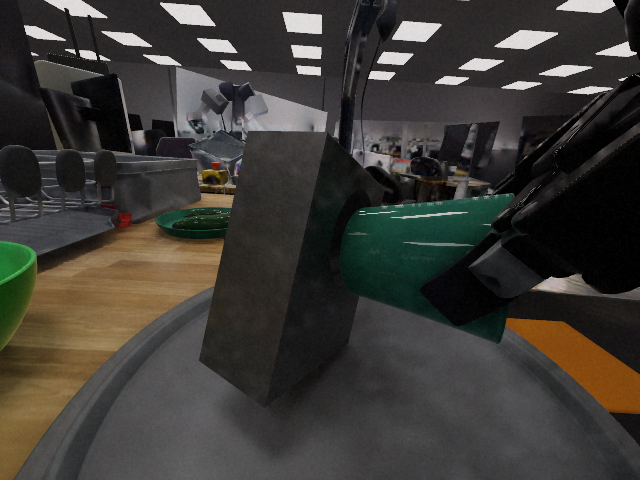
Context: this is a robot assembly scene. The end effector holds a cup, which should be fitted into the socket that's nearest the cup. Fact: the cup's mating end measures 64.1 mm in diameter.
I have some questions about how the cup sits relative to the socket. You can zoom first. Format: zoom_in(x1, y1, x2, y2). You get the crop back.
zoom_in(240, 100, 480, 340)
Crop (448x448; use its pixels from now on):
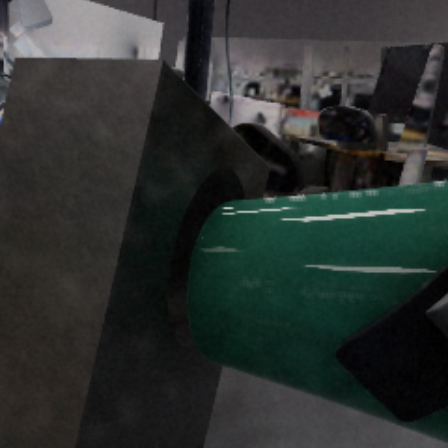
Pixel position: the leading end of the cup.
(219, 279)
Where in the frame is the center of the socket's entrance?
(211, 258)
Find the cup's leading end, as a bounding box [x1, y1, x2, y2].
[182, 204, 247, 353]
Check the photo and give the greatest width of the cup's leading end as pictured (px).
150 px
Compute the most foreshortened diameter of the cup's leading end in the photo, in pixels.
63 px
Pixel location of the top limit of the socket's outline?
(233, 170)
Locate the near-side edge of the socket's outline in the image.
(173, 247)
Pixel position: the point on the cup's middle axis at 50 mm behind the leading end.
(367, 299)
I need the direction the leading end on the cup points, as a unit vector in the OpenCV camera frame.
[-0.84, -0.10, 0.54]
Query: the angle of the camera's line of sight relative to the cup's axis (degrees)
66.0°
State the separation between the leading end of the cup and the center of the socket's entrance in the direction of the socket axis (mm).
3.5 mm
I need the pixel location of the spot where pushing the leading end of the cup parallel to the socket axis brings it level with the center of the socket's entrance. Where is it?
(210, 276)
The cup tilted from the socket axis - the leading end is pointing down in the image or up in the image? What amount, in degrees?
down, 6.2°
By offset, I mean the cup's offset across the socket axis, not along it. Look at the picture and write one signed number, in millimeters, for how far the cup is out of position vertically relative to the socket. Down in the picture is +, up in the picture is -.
+6.6 mm
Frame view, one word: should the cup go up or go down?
up
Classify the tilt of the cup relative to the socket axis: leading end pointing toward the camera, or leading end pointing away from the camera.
away
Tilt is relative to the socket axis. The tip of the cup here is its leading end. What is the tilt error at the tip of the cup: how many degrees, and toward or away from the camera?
4.4° away from the camera
